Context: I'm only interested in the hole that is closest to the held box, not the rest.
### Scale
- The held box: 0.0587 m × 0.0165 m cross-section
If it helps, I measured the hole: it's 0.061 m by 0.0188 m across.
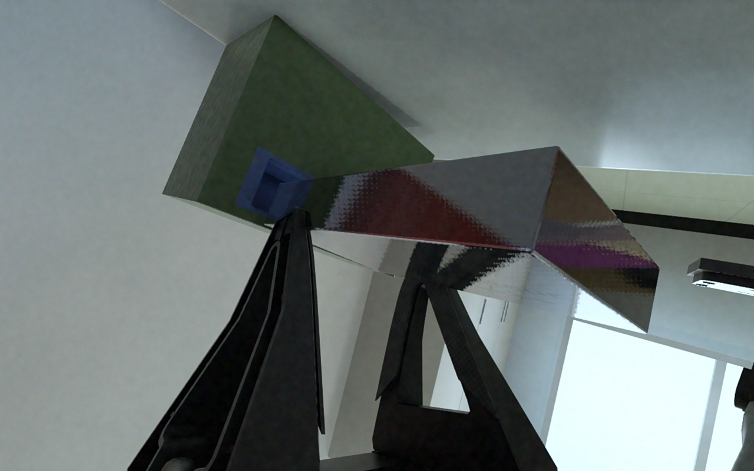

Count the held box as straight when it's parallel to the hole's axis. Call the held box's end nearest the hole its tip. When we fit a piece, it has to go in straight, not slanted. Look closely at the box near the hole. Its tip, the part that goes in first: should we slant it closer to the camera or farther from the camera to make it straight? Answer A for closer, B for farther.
A
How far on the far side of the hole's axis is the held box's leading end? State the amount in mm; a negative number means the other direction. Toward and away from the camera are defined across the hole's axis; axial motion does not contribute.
3.7
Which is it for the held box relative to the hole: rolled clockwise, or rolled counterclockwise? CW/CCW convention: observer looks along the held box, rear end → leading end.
clockwise
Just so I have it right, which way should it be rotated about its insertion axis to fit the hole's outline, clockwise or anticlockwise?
Anticlockwise
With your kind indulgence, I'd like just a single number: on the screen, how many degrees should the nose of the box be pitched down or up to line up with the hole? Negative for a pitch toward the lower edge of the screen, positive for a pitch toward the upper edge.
+4°
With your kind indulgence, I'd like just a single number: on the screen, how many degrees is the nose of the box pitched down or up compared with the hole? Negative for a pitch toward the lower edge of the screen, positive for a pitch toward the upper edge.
-4°
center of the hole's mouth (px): [324, 212]
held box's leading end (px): [335, 232]
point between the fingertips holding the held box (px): [368, 243]
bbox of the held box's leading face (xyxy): [262, 182, 390, 271]
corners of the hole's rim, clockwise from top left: [269, 157], [378, 216], [365, 253], [250, 205]
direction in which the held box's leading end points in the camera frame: [-0.61, -0.06, 0.79]
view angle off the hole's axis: 36 degrees
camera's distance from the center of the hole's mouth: 14.9 cm
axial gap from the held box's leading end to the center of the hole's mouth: 4.8 mm
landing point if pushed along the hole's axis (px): [328, 230]
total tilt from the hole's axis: 8 degrees
